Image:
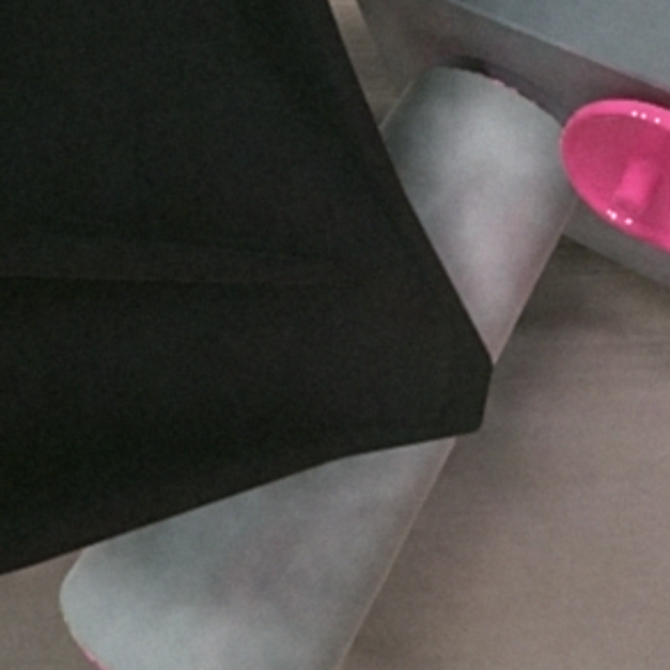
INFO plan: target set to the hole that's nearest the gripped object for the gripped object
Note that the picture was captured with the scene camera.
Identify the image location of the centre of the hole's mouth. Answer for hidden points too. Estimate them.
[512, 129]

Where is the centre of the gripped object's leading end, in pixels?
[501, 130]

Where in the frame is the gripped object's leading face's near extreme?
[525, 91]

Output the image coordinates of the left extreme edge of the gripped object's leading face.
[414, 78]

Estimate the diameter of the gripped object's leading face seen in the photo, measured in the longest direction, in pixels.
201 px

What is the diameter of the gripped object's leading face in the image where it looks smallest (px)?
81 px

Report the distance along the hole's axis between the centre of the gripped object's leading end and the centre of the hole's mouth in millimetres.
1 mm

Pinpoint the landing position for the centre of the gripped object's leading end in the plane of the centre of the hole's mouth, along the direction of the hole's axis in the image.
[504, 125]

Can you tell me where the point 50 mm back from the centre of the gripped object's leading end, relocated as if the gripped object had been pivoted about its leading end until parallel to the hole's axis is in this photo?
[364, 338]

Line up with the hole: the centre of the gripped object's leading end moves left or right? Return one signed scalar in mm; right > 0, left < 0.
2

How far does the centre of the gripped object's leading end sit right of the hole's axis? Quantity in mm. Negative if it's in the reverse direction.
-2

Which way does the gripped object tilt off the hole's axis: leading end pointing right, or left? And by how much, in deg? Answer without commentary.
Left, 2.2°

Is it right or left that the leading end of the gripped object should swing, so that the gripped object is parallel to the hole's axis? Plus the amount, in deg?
Right, 2.2°

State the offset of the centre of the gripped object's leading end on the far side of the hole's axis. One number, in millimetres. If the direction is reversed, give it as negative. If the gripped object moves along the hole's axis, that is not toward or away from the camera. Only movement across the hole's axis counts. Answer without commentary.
1
